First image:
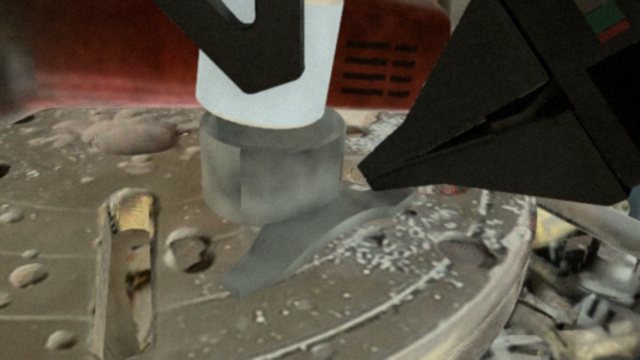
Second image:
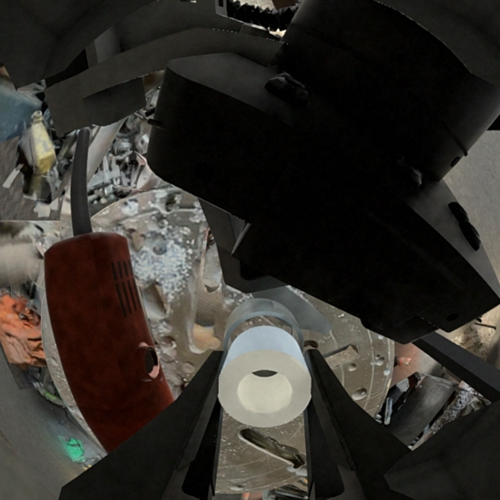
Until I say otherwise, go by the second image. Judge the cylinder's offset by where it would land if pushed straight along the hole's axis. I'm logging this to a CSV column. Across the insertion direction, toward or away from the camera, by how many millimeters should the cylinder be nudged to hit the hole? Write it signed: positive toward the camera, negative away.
4
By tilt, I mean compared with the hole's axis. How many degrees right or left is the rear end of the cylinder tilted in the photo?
3.3° left.
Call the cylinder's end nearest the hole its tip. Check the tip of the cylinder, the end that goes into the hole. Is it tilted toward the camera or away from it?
Away from it
